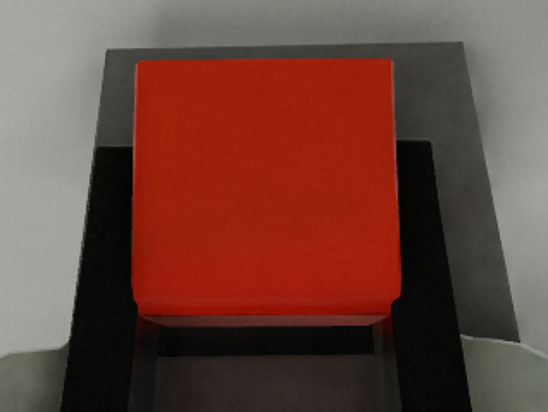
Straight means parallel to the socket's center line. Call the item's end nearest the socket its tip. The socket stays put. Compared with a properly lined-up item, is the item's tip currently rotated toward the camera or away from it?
The tip is rotated 25.0° away from the camera.
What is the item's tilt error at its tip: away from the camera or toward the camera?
The tip is off by 25.0° away from the camera.
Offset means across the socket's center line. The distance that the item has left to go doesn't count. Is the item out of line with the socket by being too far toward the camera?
Yes
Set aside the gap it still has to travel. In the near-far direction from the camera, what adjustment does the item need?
Move it farther from the camera.
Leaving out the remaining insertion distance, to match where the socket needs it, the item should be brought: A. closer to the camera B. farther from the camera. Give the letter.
B
